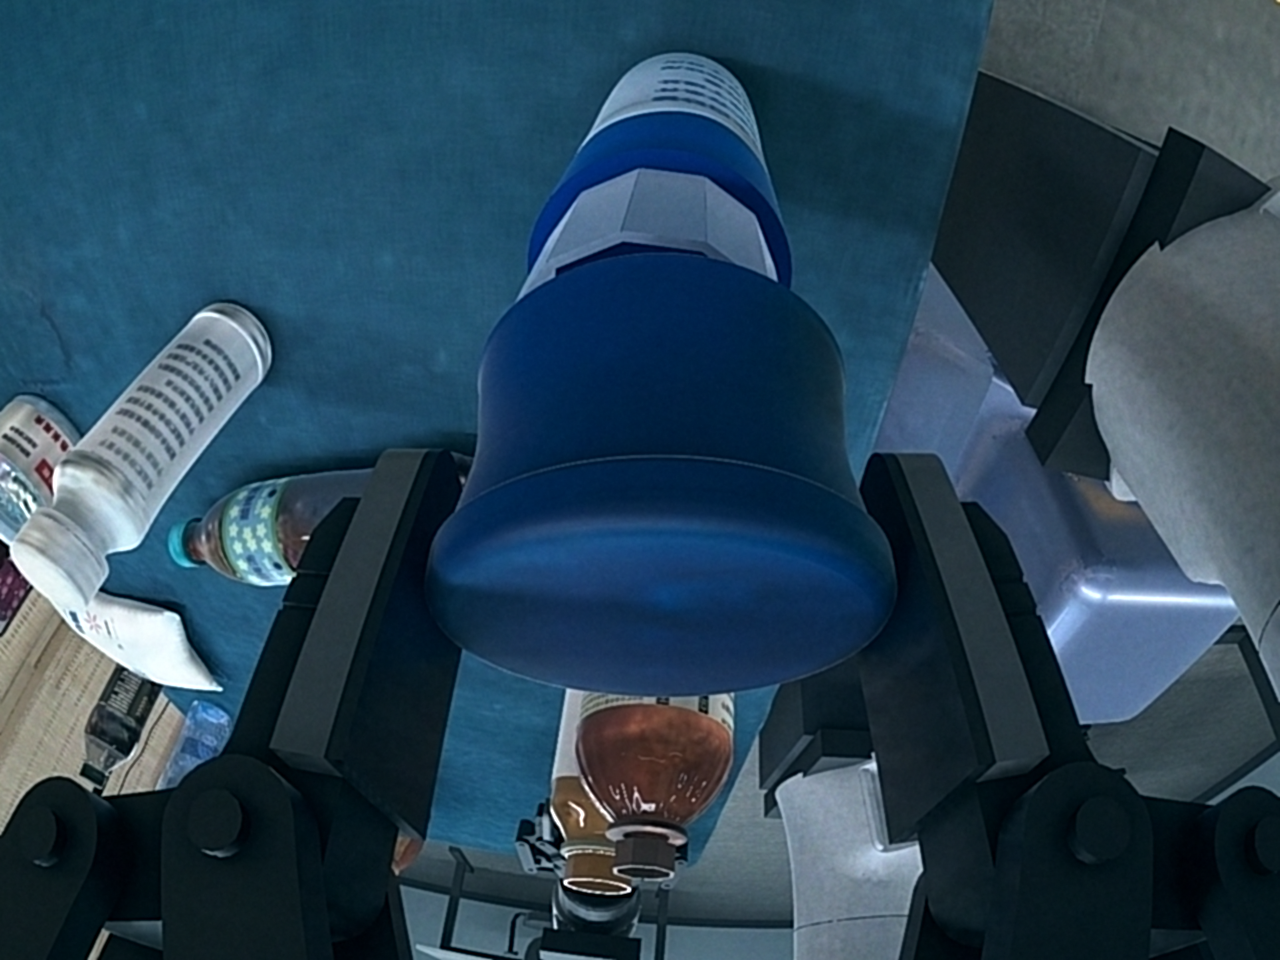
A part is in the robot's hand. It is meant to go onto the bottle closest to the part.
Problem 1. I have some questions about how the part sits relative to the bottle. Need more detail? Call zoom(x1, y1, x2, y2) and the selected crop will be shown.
zoom(350, 160, 1130, 940)
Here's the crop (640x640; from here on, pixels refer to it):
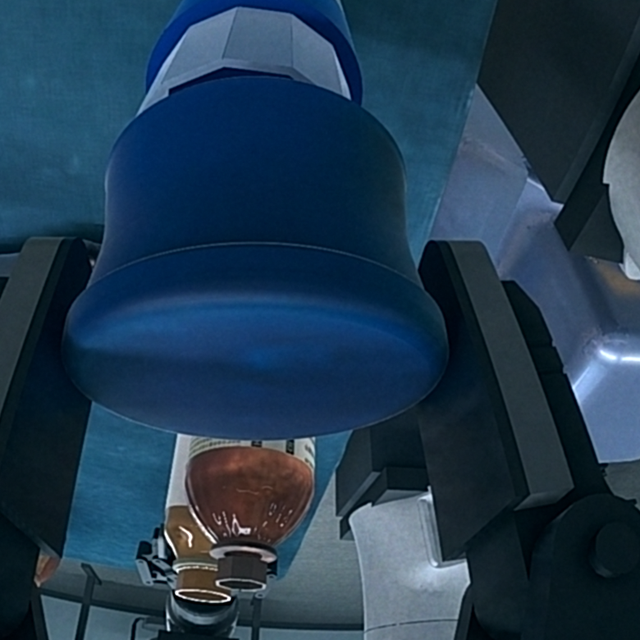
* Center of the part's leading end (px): x=255, y=195
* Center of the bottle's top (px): x=243, y=170
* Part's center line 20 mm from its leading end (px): x=255, y=308
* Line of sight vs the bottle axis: 33°
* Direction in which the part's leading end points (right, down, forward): [0.02, -0.83, 0.56]
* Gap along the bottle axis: 7 mm
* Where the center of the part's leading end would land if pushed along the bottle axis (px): x=257, y=172
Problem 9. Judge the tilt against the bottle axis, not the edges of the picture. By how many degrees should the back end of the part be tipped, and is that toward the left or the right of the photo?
4°, toward the left.
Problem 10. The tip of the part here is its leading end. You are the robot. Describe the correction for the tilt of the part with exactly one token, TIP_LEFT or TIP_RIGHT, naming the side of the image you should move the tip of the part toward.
TIP_RIGHT
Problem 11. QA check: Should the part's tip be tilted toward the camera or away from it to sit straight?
The tip should be tilted 13° away from the camera.
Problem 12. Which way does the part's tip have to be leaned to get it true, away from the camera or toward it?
Away
